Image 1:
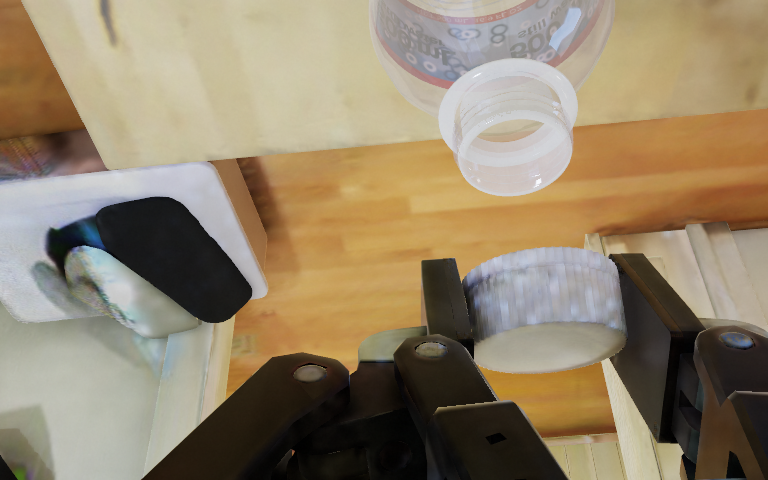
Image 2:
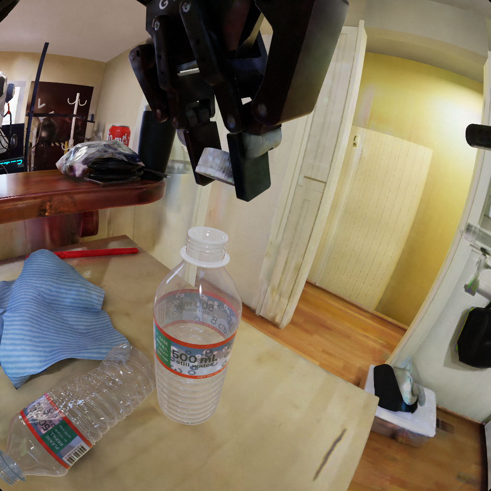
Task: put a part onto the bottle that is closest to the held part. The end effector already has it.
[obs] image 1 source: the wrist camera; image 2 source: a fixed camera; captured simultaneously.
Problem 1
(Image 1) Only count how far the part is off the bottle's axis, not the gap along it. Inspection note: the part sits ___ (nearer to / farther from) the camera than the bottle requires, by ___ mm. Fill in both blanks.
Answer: Farther from, 1.6 mm
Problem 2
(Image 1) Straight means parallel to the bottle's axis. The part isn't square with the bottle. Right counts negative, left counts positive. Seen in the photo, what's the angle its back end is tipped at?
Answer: 1.9°
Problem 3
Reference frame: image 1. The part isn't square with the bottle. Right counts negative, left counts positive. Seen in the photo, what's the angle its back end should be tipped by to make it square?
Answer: -1.9°
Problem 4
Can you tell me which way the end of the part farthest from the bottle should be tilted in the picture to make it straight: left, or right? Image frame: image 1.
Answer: Right
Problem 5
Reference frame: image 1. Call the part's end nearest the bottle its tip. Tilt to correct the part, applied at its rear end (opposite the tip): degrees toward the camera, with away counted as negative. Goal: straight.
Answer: 13.7°
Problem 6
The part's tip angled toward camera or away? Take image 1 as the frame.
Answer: toward
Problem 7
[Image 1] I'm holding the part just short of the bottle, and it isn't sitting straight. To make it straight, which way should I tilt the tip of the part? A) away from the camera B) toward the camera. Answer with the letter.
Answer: A
